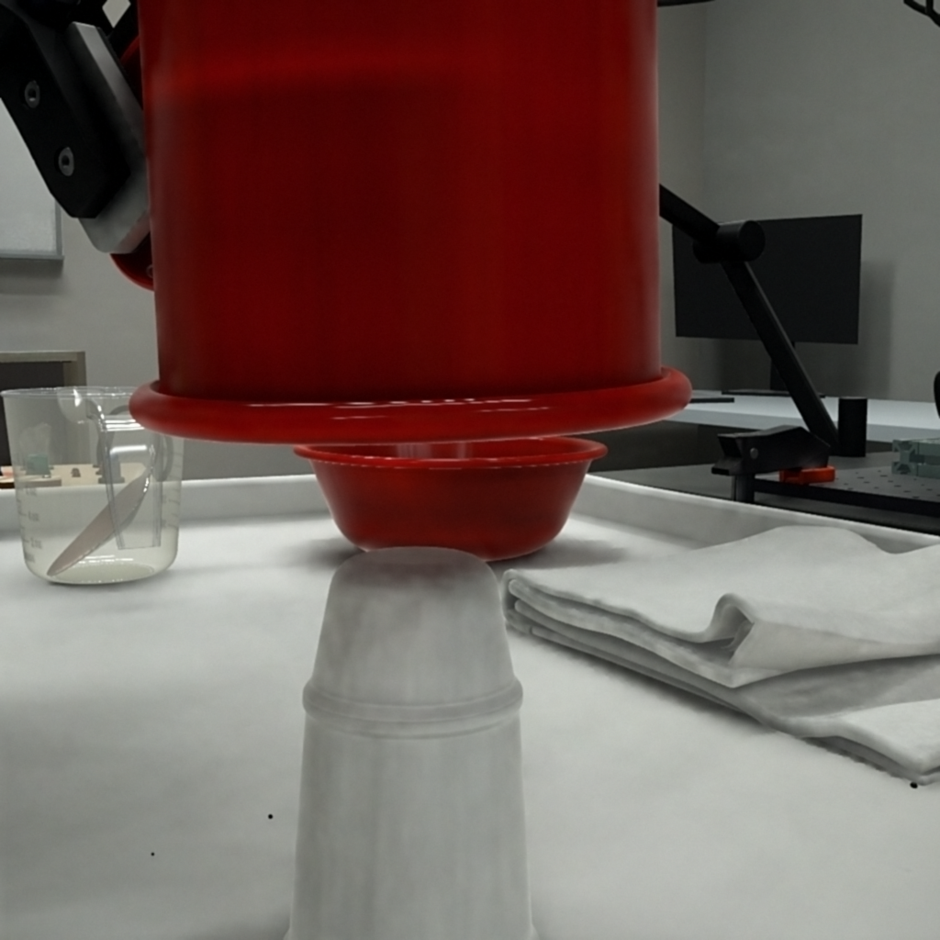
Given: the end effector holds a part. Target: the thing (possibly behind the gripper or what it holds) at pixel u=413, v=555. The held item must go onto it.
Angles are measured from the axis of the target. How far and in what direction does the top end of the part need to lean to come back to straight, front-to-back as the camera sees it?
3° away from the camera

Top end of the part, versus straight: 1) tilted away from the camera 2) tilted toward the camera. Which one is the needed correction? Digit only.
1

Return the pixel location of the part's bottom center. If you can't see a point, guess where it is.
(413, 410)

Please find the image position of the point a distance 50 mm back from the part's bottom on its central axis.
(404, 101)

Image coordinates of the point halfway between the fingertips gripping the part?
(185, 221)

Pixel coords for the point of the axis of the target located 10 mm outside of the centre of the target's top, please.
(413, 497)

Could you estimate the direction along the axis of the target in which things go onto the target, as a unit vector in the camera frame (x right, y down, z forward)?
[0.00, 0.99, 0.10]

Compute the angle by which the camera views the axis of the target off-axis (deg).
80 deg

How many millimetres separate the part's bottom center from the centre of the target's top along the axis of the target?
24.6 mm

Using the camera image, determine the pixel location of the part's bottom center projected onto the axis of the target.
(413, 410)

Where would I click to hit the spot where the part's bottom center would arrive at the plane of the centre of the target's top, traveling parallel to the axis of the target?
(413, 555)
